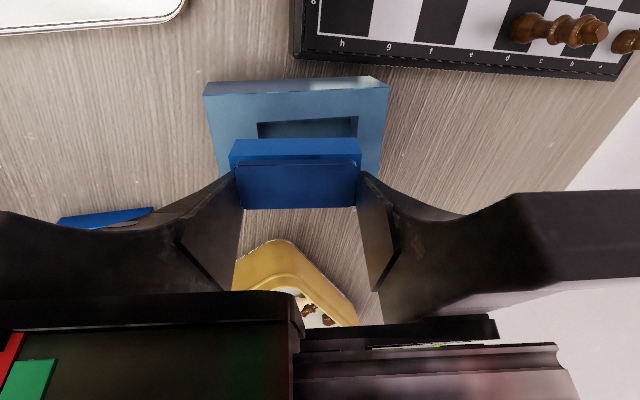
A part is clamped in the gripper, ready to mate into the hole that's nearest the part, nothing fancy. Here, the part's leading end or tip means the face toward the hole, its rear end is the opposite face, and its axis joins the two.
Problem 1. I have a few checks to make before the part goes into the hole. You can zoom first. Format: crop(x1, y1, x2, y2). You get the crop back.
crop(160, 20, 410, 270)
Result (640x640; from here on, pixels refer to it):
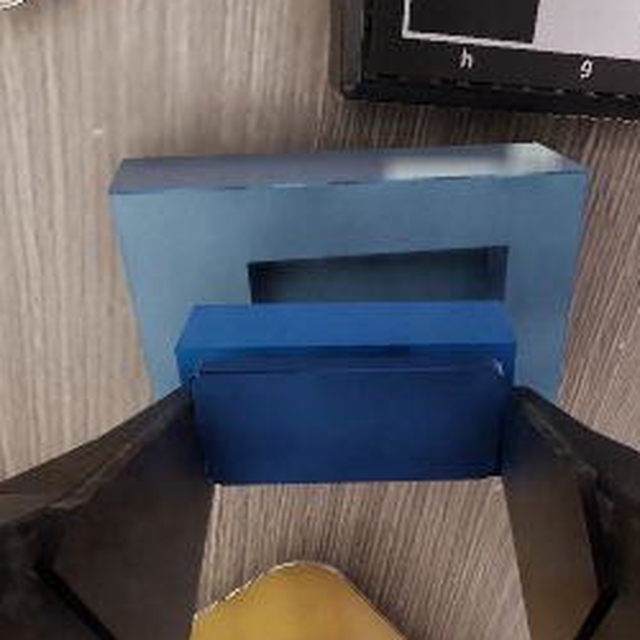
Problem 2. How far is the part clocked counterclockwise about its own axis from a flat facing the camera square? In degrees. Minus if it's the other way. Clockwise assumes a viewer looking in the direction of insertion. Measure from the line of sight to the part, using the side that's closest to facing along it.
5
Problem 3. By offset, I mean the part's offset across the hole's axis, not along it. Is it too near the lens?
Yes
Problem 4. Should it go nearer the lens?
No
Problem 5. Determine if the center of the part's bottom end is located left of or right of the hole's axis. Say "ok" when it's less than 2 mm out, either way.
left
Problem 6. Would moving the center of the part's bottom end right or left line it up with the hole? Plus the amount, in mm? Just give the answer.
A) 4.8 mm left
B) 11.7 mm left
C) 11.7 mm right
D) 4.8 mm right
C
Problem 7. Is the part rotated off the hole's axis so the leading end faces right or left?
right
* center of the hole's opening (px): [383, 317]
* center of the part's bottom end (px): [352, 369]
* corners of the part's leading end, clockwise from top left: [193, 304], [502, 300], [491, 426], [217, 432]
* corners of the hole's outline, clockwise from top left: [246, 262], [508, 245], [498, 363], [262, 387]
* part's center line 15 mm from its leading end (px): [351, 405]
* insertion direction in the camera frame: [-0.23, -0.55, 0.80]
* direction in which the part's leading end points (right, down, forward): [-0.04, -0.59, 0.80]
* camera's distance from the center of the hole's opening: 18.6 cm
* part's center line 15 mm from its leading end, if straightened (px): [364, 402]
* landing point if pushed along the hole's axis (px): [334, 318]
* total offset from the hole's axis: 12.8 mm
